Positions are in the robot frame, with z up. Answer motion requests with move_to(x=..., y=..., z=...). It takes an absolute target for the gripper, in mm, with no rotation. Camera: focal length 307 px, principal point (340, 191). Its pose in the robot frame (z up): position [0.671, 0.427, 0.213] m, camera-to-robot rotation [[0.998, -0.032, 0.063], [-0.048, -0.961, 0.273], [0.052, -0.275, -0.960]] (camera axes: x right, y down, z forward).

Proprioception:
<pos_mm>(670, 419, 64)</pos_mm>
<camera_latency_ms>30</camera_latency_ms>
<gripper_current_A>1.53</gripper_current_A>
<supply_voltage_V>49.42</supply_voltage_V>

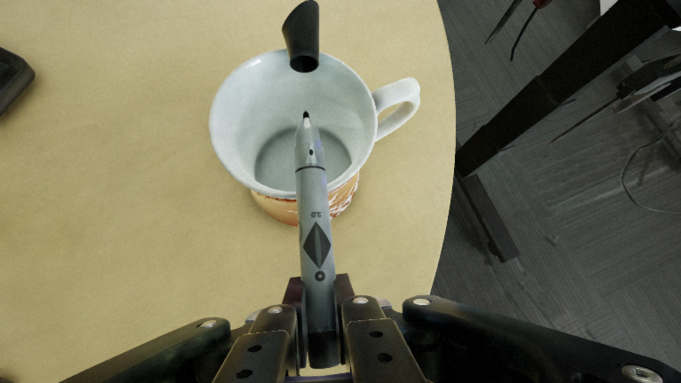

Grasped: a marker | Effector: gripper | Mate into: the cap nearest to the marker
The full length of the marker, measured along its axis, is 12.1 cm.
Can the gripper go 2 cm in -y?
move_to(x=670, y=399, z=64)
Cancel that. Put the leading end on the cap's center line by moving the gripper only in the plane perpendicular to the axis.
move_to(x=670, y=419, z=67)
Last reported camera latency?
30 ms
